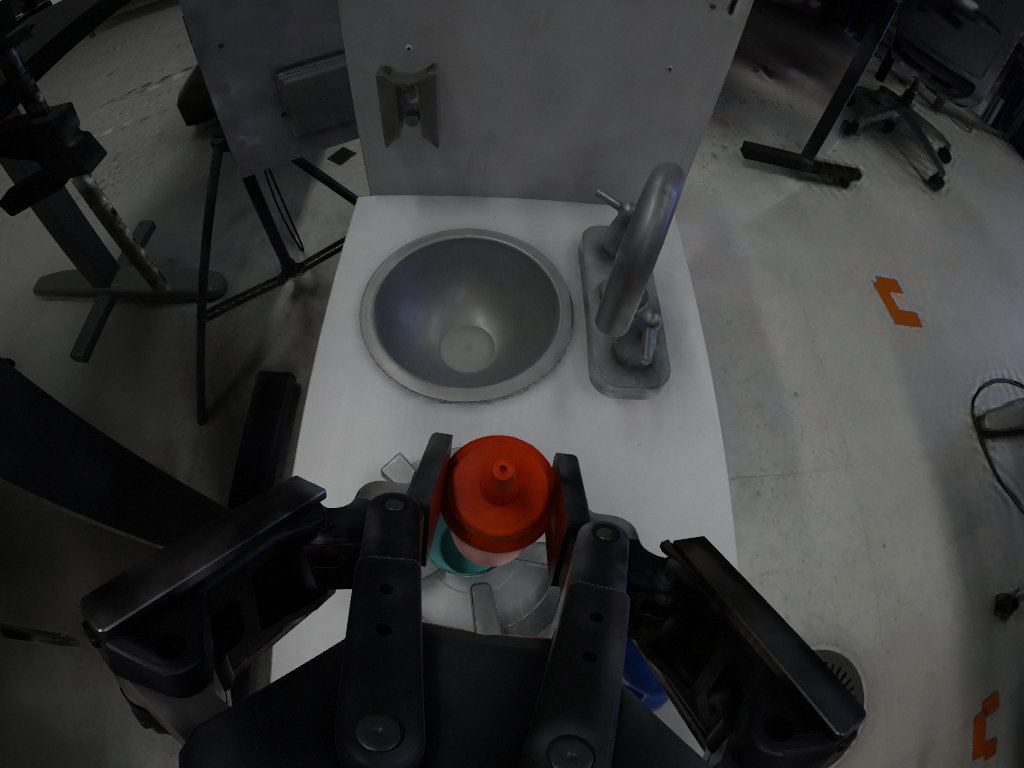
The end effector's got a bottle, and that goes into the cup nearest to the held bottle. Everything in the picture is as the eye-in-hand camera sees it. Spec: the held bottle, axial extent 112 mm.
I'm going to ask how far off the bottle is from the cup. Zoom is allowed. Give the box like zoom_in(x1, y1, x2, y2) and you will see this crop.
zoom_in(360, 400, 630, 670)
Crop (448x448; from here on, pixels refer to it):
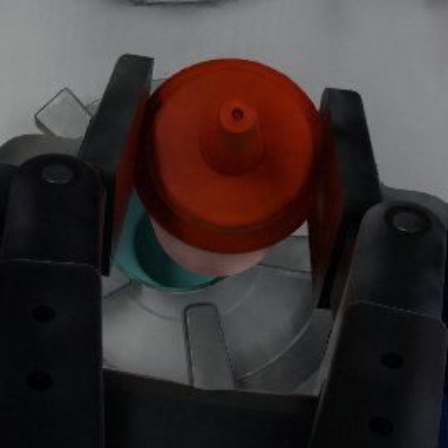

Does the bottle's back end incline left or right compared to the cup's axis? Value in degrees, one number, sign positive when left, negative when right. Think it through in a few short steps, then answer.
Leading end at (216, 213)
50 mm back along its center line: (223, 184)
If it were straight, that would be at (221, 168)
The difference has a component of 2.2 px right
At about 4.66 px/mm, that's 2.2 / 4.66 = 0.5 mm
Its back end leans asin(0.5 / 50) = 1° that way, so its leading end points left
Final answer: -1

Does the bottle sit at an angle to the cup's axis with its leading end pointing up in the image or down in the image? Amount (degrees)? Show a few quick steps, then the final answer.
Leading end at (216, 213)
50 mm back along its center line: (223, 184)
If it were straight, that would be at (221, 168)
The difference has a component of 15.9 px down in the image
At about 4.49 px/mm, that's 15.9 / 4.49 = 3.5 mm
Its back end leans asin(3.5 / 50) = 4° that way, so its leading end points up in the image
Final answer: Up, 4°

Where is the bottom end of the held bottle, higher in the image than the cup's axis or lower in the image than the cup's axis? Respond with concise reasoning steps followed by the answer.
Leading end at (216, 213), cup at (177, 206)
Gap along the axis ≈ 7.9 mm
Pushed straight in, it lands at (215, 218)
Its miss has a component of 10.9 px down in the image
Scale that way ≈ 3.45 px/mm
Offset = 10.9 / 3.45 = 3.2 mm
Final answer: Lower

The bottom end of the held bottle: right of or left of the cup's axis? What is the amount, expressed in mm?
Right, 10.9 mm

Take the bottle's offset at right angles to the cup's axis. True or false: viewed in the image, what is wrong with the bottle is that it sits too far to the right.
True
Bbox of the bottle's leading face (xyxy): [152, 150, 280, 276]
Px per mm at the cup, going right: 3.6
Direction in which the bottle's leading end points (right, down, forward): [-0.07, 0.40, 0.92]
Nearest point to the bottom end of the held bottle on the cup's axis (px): (176, 201)
